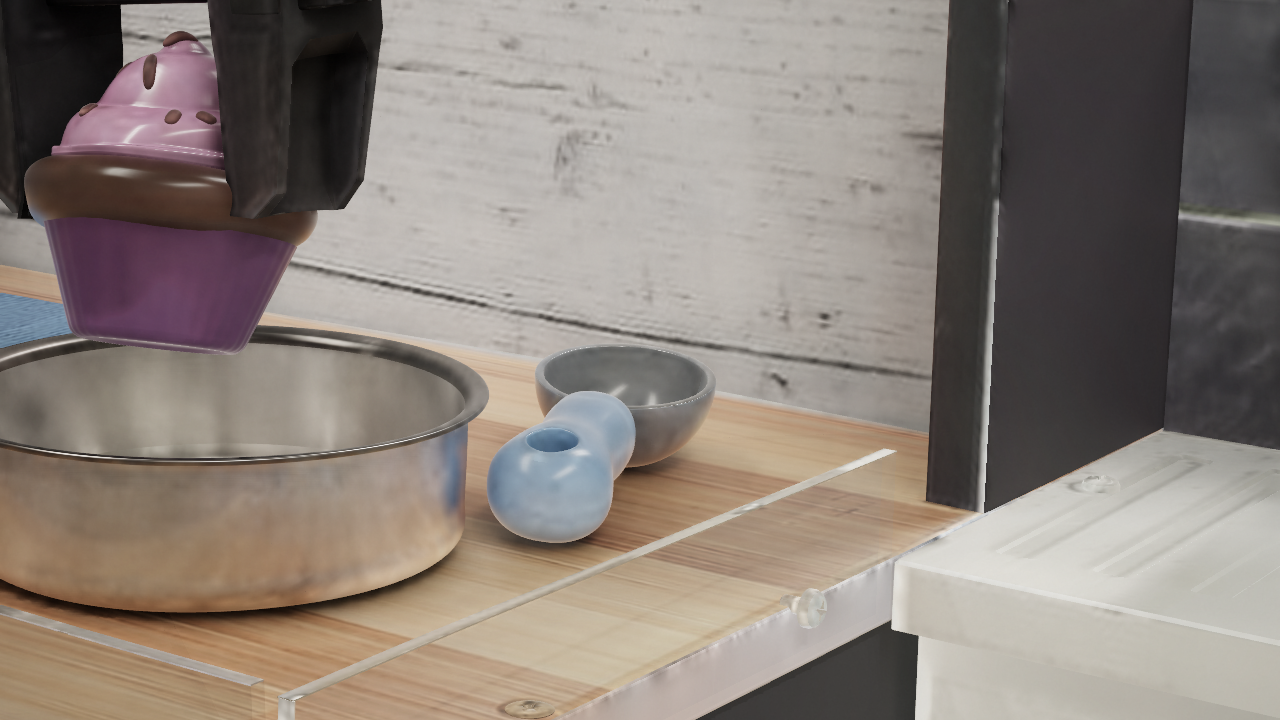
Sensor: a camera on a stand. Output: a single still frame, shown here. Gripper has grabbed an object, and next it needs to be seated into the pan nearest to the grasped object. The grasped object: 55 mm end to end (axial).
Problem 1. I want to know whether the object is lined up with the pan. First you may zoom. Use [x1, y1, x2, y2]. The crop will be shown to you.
[0, 0, 700, 700]
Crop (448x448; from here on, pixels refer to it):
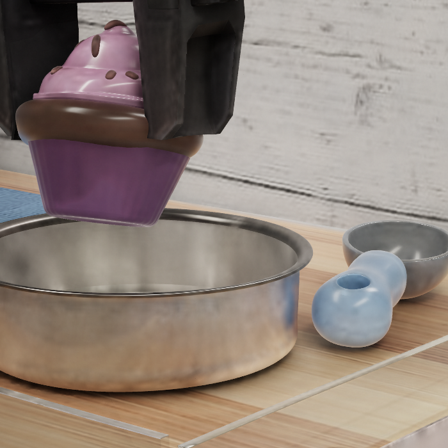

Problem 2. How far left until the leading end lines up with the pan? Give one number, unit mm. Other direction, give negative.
-10.1

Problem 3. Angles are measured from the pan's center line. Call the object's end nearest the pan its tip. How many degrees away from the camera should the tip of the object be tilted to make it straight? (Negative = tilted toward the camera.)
16°

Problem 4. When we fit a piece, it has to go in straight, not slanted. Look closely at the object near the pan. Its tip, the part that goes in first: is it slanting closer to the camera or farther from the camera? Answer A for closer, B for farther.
A

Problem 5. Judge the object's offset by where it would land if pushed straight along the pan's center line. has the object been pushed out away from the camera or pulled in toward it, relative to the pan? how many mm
pulled in toward the camera, 6.1 mm

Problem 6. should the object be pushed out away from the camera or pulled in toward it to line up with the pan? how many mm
pushed out away from the camera, 6.1 mm

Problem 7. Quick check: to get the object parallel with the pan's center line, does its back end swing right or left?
Left

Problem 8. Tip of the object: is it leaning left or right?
Left.
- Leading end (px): (100, 221)
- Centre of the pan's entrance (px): (137, 251)
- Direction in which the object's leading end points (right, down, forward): [-0.10, 0.99, -0.06]
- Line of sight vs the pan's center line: 76°
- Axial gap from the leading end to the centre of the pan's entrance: 10.0 mm
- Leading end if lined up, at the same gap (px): (137, 216)
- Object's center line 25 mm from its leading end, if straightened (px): (98, 131)
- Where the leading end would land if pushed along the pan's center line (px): (100, 256)
